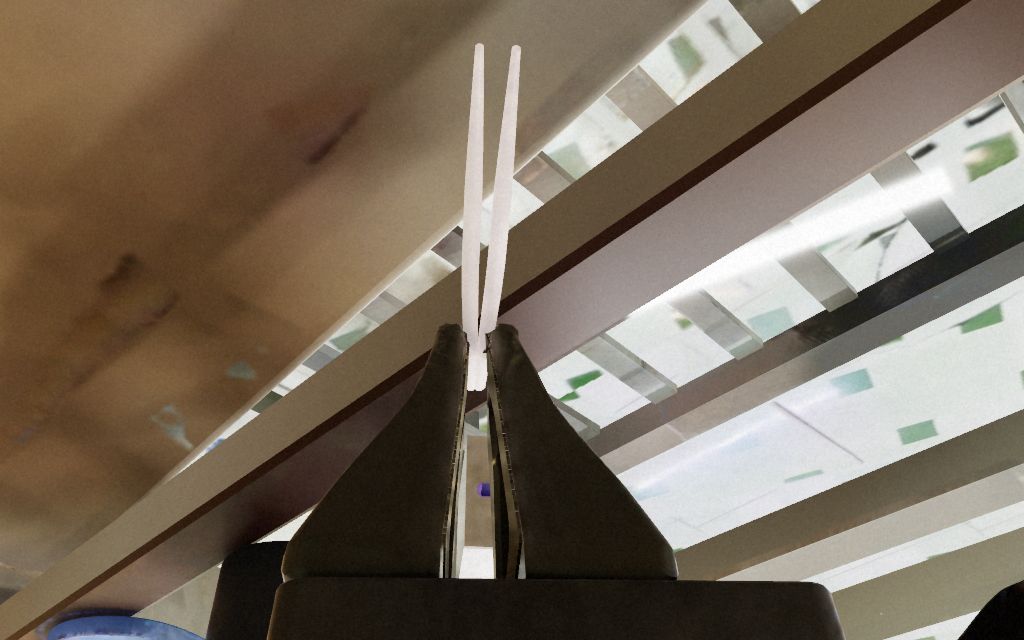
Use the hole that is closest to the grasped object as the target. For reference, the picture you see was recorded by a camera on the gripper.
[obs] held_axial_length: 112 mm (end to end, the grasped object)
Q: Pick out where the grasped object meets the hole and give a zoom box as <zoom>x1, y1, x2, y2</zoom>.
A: <zoom>300, 260, 580, 540</zoom>
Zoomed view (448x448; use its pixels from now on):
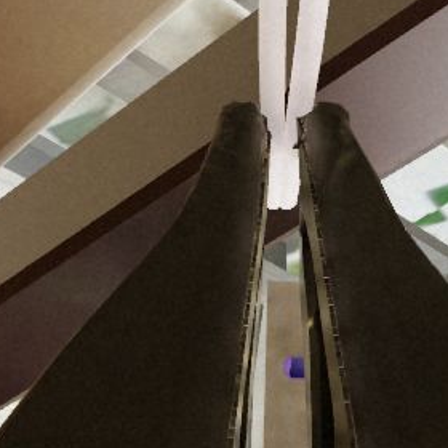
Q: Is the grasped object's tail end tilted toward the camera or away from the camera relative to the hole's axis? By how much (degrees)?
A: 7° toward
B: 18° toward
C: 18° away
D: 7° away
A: B
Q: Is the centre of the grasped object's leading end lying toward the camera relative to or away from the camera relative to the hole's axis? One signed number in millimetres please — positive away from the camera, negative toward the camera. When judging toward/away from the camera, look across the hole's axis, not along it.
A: -1.4
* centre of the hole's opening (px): (306, 368)
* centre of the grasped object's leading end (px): (280, 199)
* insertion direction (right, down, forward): [-0.11, 0.67, 0.74]
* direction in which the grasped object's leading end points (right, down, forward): [-0.06, 0.41, 0.91]
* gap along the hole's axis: 47.6 mm
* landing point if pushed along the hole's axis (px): (257, 367)
